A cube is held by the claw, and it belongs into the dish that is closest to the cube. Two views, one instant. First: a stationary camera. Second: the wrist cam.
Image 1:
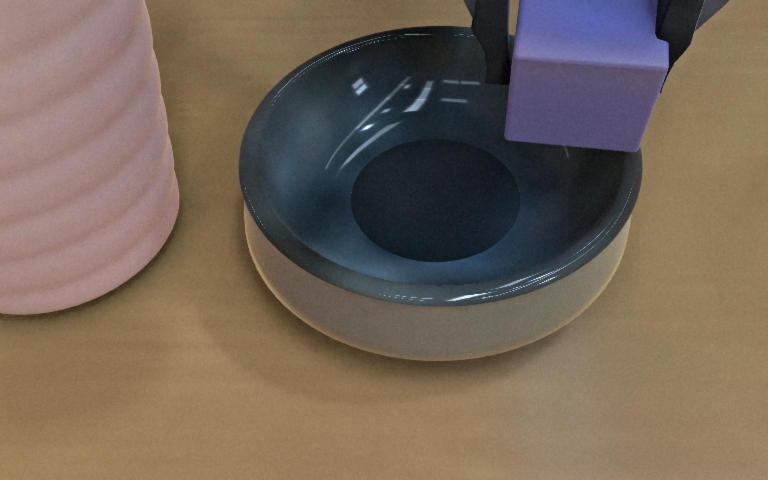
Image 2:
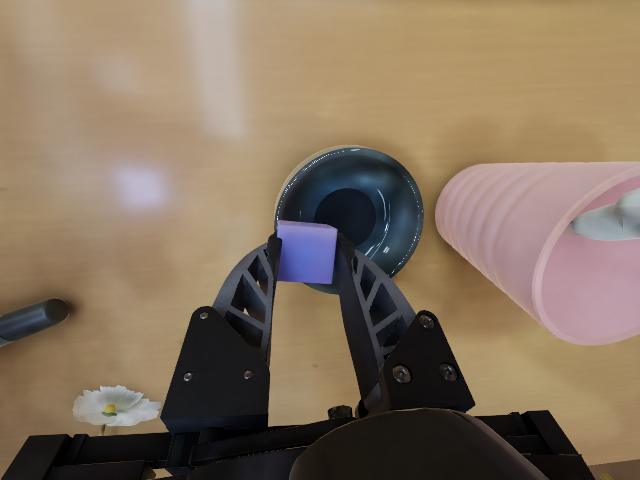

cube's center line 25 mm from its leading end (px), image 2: (305, 253)
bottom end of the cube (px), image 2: (301, 246)
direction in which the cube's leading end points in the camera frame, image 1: [0.08, 0.49, 0.87]
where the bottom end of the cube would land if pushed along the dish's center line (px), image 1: (568, 121)
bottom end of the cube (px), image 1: (573, 98)

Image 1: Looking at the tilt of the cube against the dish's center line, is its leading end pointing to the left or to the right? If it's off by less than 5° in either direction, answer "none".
none

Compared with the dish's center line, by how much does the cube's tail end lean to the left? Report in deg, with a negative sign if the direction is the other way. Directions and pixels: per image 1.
2

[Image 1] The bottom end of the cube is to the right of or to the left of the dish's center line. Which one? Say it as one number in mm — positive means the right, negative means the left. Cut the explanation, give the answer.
29.9
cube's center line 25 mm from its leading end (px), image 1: (590, 19)
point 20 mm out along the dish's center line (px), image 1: (441, 70)
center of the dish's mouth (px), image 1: (437, 139)
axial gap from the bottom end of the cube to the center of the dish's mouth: 6.9 mm
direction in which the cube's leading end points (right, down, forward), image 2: [-0.15, -0.13, 0.98]
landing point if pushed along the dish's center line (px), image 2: (300, 242)
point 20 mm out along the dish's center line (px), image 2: (358, 238)

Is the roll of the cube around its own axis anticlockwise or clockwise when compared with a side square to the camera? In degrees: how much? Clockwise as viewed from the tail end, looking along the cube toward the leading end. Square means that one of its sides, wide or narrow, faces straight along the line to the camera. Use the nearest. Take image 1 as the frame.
anticlockwise, 6°

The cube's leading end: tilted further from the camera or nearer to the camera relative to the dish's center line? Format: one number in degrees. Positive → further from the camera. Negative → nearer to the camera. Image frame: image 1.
12
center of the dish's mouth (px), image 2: (351, 228)

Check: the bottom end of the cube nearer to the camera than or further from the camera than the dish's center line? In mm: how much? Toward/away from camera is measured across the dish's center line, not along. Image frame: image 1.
further, 12.5 mm

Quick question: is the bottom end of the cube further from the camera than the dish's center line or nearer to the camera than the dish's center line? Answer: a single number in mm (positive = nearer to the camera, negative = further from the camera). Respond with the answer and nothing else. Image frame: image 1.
-12.5

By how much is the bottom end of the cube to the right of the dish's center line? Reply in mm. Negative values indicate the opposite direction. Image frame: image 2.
-32.3

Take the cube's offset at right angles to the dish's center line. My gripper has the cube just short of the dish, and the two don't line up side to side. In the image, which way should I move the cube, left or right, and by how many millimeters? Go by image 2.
Right, 32.3 mm
